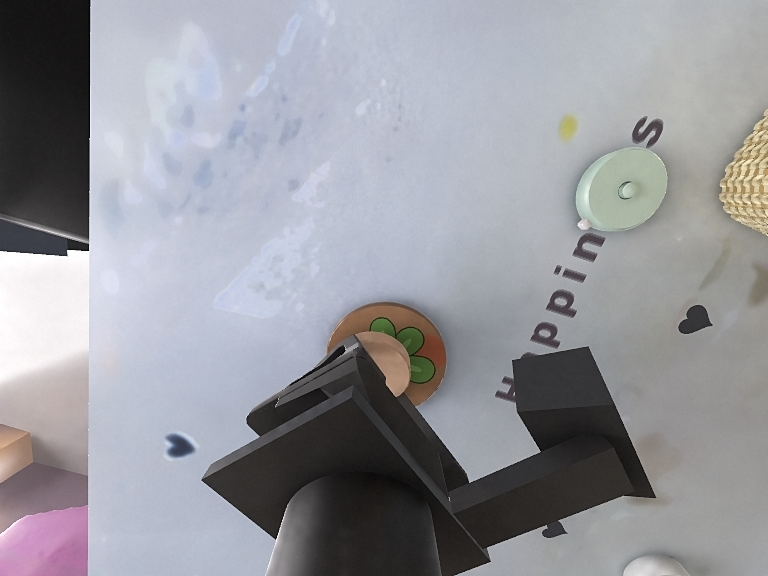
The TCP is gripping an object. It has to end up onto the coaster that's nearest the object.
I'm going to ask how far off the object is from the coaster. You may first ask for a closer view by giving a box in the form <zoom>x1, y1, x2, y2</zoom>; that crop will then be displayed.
<zoom>250, 240, 530, 520</zoom>
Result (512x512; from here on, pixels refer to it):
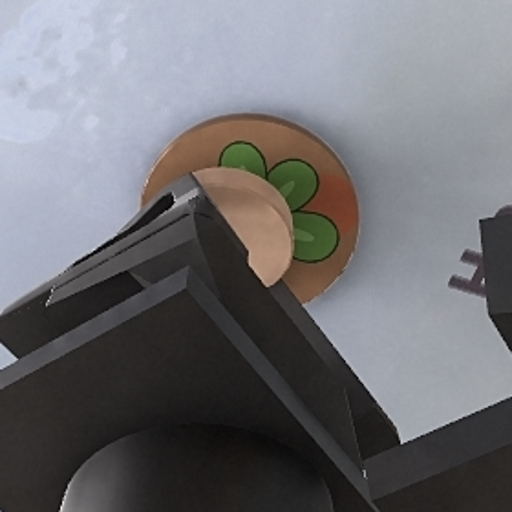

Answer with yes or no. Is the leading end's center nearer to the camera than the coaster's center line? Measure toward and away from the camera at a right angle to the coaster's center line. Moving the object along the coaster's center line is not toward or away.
yes

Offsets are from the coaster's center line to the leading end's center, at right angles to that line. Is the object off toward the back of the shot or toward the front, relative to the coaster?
Toward the front

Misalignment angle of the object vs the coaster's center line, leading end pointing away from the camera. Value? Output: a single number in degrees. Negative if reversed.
-7

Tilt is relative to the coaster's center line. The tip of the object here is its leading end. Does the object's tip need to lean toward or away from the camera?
It needs to lean away from the camera.

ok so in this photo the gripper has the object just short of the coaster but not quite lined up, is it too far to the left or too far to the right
too far to the left

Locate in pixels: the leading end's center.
[225, 224]

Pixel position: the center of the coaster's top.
[248, 223]

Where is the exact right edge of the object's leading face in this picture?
[292, 232]

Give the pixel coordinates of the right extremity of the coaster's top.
[359, 237]

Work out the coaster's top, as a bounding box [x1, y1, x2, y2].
[139, 118, 360, 318]

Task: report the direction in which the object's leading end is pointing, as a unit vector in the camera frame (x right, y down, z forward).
[0.07, -0.35, 0.93]

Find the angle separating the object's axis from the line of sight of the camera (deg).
38

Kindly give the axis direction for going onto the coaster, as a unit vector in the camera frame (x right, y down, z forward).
[0.05, -0.24, 0.97]

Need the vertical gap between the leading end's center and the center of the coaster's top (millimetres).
5.8

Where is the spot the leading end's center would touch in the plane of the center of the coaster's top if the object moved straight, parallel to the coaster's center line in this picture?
[226, 217]

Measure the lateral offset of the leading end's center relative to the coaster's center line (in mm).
9.9
